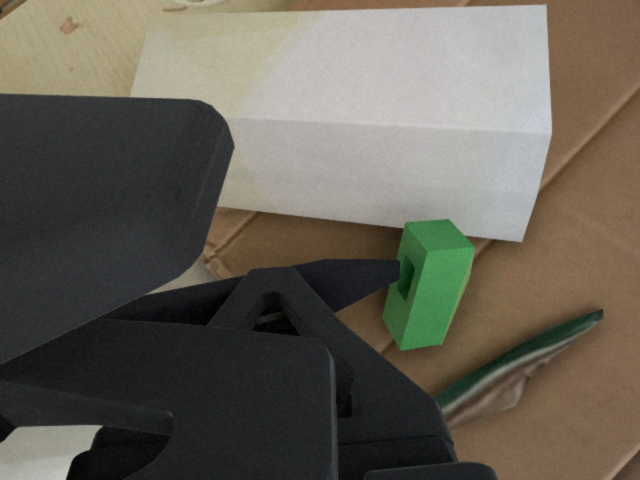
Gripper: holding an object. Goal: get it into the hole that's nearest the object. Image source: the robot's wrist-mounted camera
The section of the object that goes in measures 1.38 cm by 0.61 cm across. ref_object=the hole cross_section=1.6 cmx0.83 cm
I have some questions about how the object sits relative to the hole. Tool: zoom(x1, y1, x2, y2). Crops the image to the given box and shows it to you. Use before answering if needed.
zoom(290, 180, 440, 330)
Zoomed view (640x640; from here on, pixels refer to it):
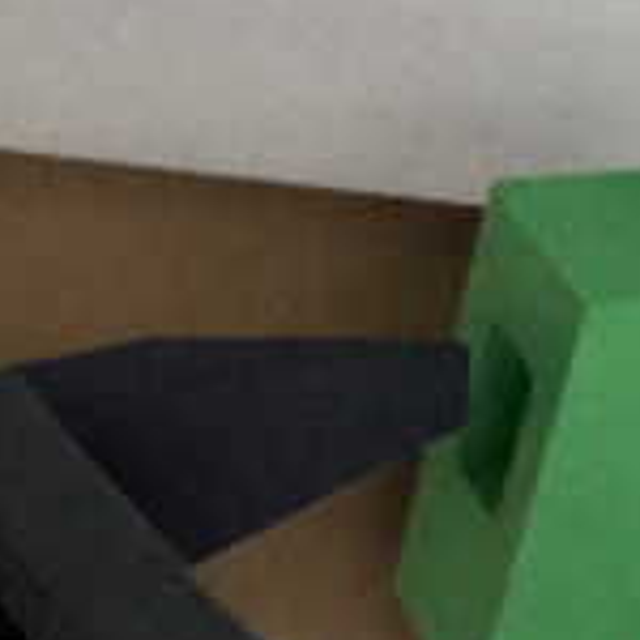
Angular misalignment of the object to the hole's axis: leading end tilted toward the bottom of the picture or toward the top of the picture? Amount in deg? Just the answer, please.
Up, 7°
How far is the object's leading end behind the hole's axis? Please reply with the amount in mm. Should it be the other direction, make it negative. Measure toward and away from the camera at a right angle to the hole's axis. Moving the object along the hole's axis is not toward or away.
-1.6
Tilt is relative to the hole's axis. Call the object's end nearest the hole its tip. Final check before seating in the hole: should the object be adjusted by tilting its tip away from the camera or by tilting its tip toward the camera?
It should be adjusted by tilting its tip 4° away from the camera.
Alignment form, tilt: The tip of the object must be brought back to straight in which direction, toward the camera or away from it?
The tip must be brought back 4° away from the camera.
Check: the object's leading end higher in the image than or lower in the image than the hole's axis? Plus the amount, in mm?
Higher, 3.5 mm
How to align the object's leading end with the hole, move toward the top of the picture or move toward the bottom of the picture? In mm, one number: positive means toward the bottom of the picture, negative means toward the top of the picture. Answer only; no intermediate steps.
3.5
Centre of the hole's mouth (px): [493, 420]
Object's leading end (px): [467, 381]
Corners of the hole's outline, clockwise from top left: [491, 315], [535, 375], [494, 523], [454, 461]
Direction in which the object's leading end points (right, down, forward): [0.95, -0.21, 0.25]
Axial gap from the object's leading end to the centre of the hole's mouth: 2.7 mm
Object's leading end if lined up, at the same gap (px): [464, 423]
